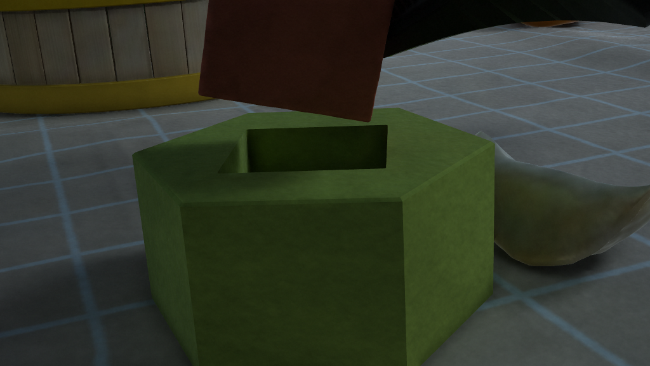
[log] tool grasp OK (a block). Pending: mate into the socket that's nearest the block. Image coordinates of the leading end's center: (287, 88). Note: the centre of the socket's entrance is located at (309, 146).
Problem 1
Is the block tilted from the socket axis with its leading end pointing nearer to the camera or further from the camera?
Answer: further
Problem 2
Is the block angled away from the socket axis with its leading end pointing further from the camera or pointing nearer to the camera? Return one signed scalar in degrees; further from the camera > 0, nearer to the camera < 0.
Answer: +3
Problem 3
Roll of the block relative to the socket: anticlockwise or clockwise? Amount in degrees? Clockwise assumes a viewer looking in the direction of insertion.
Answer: 5° anticlockwise
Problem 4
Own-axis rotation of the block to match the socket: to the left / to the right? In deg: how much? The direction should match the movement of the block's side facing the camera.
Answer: 5° left
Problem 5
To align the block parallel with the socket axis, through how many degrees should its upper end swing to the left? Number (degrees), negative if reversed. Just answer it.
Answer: +13
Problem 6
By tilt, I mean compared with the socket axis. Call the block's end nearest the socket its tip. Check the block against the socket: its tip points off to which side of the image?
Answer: Left
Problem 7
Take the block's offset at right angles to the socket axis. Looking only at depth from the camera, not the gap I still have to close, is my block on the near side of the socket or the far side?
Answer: It's on the near side.
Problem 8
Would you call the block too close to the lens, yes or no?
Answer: Yes
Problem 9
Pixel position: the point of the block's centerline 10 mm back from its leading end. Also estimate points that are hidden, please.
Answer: (294, 43)
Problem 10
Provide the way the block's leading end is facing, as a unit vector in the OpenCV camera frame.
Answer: [-0.17, 0.92, 0.35]
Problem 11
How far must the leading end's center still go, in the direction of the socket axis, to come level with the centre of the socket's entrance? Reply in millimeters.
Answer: 14.5 mm
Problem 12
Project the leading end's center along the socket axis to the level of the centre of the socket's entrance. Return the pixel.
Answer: (292, 152)
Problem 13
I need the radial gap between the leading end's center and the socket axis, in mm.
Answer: 5.5
